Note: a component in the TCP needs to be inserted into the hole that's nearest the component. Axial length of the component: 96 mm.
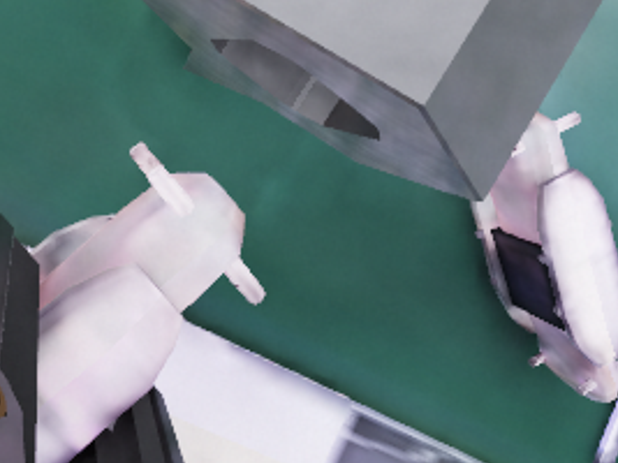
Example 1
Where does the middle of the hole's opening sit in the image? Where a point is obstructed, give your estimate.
(291, 87)
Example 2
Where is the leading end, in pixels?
(224, 193)
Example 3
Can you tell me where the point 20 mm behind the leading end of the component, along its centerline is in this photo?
(141, 264)
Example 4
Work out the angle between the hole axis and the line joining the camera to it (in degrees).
78
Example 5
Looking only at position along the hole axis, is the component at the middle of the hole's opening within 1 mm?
No
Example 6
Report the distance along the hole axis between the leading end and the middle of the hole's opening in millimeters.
23.9 mm
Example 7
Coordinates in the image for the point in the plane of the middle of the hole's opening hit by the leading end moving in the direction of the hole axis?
(293, 88)
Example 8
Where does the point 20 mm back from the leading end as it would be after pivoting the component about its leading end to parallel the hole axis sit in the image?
(164, 286)
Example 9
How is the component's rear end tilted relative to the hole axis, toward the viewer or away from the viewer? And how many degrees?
1 degree toward
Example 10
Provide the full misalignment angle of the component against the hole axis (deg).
16
